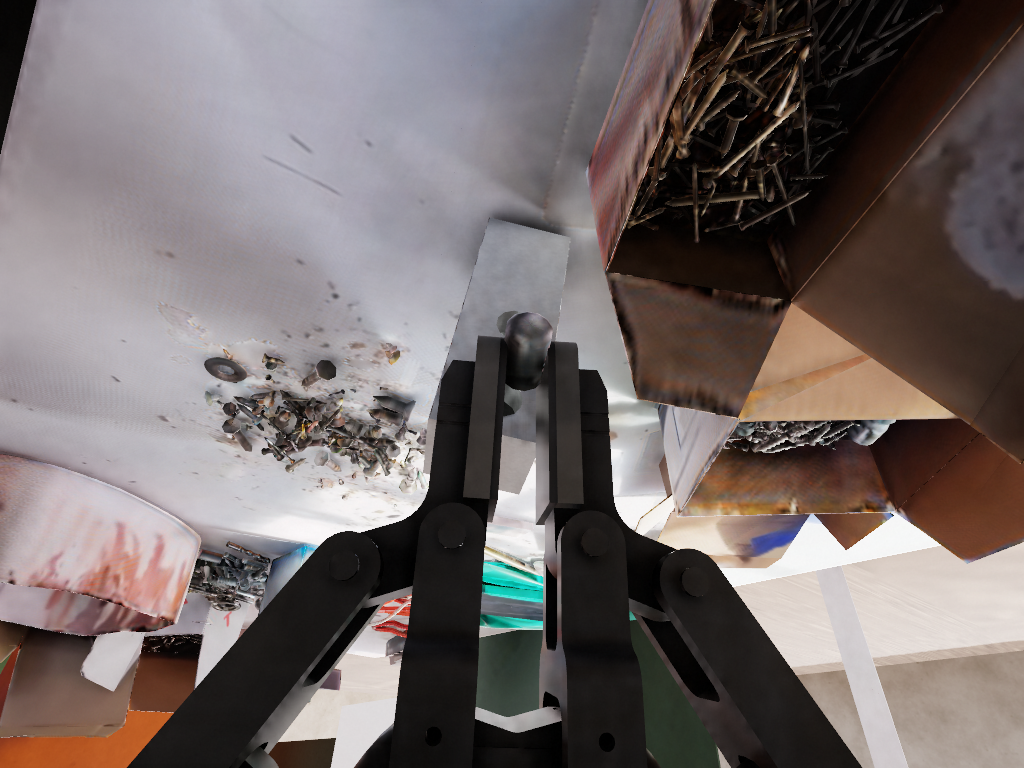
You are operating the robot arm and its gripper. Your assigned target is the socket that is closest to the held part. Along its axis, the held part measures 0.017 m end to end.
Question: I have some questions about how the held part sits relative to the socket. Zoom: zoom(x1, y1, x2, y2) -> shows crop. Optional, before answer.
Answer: zoom(330, 290, 580, 540)
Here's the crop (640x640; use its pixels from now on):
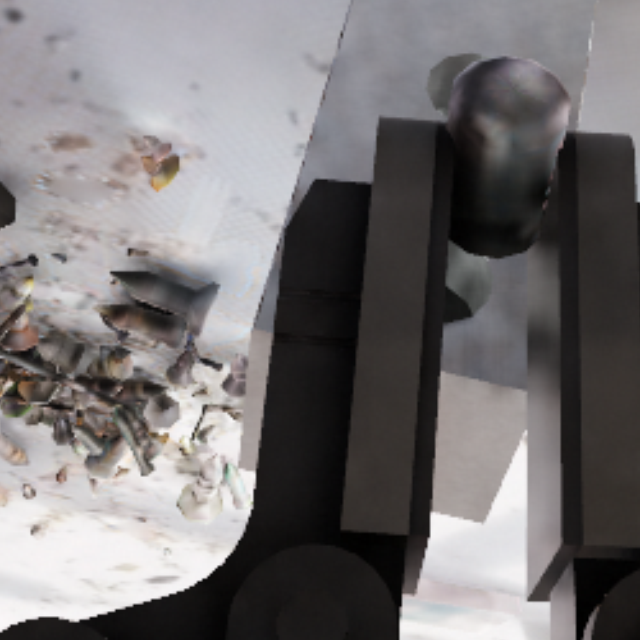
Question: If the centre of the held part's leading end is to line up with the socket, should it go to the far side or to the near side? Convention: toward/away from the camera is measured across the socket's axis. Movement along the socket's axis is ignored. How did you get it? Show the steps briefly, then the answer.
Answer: Leading end at [491, 213], socket at [437, 275]
Gap along the axis ≈ 25.1 mm
Pushed straight in, it lands at [447, 352]
Its miss has a component of 71.0 px to the near side
Scale that way ≈ 7.59 px/mm
Offset = 71.0 / 7.59 = 9.4 mm
Answer: Far side
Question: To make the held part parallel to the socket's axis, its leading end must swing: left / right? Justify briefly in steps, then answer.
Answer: Leading end at [491, 213]
10 mm back along its center line: [503, 144]
If it were straight, that would be at [513, 145]
The difference has a component of 9.8 px left
At about 11.48 px/mm, that's 9.8 / 11.48 = 0.9 mm
Its back end leans asin(0.9 / 10) = 5° that way, so its leading end points right
Answer: Left
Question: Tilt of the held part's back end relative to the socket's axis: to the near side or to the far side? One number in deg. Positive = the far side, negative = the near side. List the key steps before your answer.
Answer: If it were straight, the held part would be seen about 39° from end-on
It's seen about 37° from end-on
Its back end leans 39 - 37 = 2° to the near side, so its leading end points to the far side
Answer: -2
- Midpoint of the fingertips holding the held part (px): [492, 241]
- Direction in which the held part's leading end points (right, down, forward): [-0.08, 0.58, 0.81]
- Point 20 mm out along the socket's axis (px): [469, 163]
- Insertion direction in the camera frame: [-0.17, 0.58, 0.80]
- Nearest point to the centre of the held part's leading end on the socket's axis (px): [478, 130]
